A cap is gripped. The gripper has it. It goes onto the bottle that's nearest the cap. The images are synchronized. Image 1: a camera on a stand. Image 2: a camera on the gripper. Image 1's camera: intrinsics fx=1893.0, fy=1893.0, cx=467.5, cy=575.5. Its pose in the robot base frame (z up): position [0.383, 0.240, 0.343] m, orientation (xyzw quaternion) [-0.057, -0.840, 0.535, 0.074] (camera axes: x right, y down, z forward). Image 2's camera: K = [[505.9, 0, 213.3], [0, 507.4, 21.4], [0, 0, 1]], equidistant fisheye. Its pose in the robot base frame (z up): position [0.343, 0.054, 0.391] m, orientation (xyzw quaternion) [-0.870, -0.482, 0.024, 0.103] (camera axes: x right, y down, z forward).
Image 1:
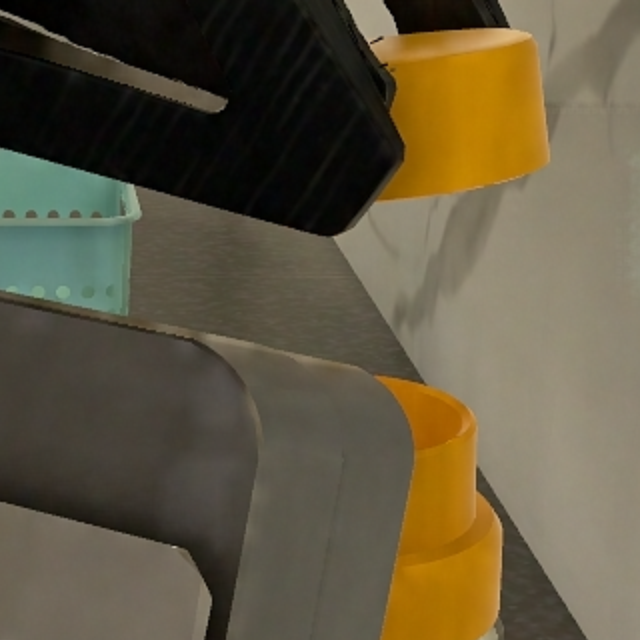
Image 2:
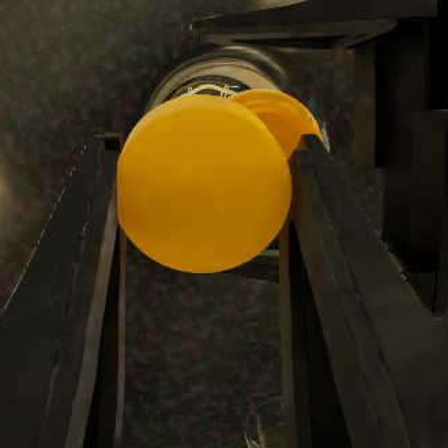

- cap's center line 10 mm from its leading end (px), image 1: (395, 76)
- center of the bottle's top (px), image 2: (269, 155)
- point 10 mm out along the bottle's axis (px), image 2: (277, 158)
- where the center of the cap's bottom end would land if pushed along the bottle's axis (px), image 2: (197, 165)
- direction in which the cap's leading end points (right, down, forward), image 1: [0.11, 0.93, 0.35]
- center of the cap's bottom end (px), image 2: (200, 173)
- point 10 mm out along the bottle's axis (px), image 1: (354, 313)
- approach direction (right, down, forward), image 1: [-0.06, 0.91, 0.42]
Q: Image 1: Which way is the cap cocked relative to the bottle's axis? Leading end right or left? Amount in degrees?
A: 9.7° right
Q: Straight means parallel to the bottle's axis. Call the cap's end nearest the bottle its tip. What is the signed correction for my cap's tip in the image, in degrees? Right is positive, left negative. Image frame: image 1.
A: -9.7°
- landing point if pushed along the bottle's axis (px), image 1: (398, 365)
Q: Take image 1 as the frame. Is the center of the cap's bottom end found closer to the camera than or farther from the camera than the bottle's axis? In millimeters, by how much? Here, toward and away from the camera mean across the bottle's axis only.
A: 15.3 mm farther
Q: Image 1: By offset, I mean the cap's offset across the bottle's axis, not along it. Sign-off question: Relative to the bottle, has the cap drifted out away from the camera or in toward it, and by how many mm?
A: Out away from the camera, 15.3 mm
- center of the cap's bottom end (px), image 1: (407, 177)
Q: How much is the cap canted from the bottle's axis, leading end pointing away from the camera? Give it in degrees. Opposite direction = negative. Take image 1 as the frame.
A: -4.3
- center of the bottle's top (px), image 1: (350, 412)
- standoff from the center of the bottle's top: 19.9 mm
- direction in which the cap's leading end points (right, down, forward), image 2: [-0.06, 0.02, 1.00]
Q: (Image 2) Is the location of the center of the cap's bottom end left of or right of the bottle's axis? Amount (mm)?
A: 15.8 mm left
